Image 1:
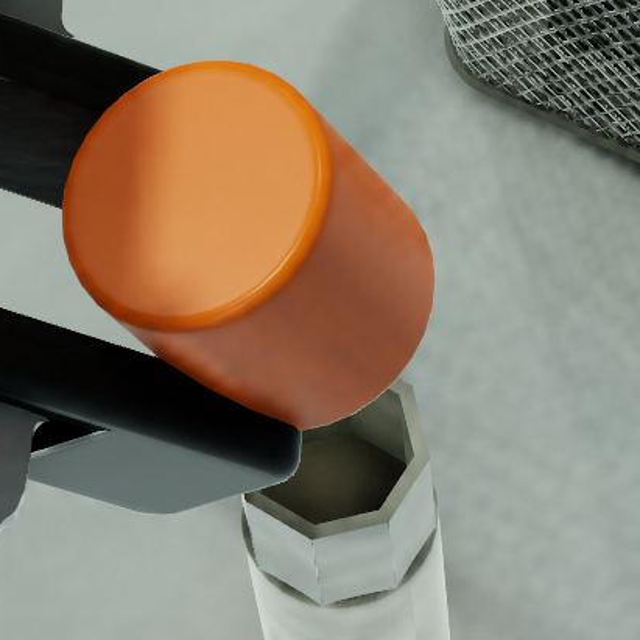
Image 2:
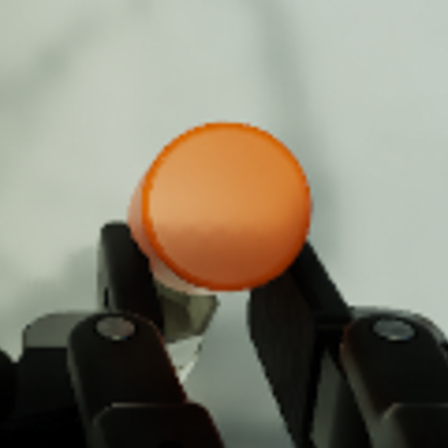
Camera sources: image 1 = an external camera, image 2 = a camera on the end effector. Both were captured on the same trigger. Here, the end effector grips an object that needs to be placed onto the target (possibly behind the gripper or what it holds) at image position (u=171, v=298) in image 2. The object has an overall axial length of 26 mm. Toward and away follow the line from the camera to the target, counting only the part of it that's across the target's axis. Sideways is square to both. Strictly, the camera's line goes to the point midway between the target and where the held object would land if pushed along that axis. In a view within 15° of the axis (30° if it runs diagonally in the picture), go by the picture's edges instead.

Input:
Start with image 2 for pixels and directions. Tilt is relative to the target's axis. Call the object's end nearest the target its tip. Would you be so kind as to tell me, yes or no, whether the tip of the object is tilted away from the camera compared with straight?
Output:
Yes

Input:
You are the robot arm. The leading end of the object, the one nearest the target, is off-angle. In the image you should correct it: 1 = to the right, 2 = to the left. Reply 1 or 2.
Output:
1
